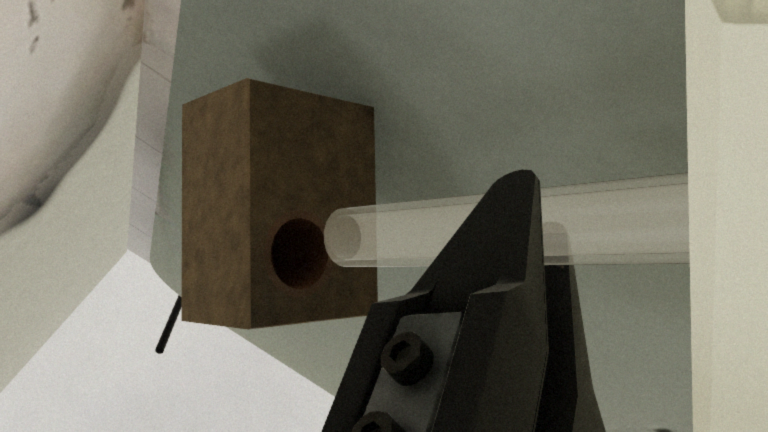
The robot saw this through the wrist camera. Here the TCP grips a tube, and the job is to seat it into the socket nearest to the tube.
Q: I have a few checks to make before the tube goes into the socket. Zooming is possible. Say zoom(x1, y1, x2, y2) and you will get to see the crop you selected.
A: zoom(180, 80, 490, 390)
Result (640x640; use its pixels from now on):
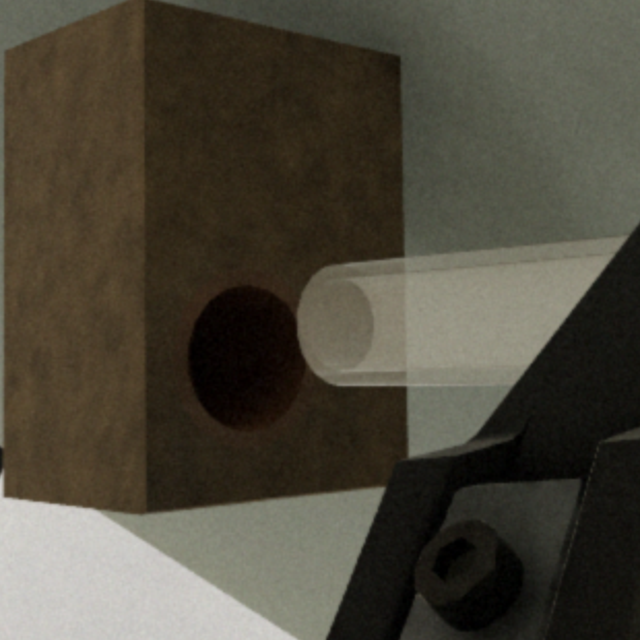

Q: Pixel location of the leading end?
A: (341, 324)

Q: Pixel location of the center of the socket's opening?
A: (249, 358)

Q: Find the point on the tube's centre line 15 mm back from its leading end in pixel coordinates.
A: (449, 318)

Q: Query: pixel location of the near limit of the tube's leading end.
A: (296, 326)

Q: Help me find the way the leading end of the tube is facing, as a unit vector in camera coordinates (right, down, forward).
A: [-0.75, 0.06, 0.66]

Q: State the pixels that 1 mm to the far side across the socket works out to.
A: 7.6

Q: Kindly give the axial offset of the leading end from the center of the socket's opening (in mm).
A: 7.2

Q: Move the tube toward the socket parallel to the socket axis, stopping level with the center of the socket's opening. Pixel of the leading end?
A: (298, 327)

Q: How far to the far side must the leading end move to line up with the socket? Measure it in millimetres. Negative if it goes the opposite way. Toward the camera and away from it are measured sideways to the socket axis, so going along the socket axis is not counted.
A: -6.9

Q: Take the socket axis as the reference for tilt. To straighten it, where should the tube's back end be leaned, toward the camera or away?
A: It should be leaned toward the camera.

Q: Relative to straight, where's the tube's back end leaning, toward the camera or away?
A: It's leaning away from the camera.

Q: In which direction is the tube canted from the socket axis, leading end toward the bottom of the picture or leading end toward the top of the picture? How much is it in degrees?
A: 0 degrees

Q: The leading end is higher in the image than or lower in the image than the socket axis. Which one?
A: higher
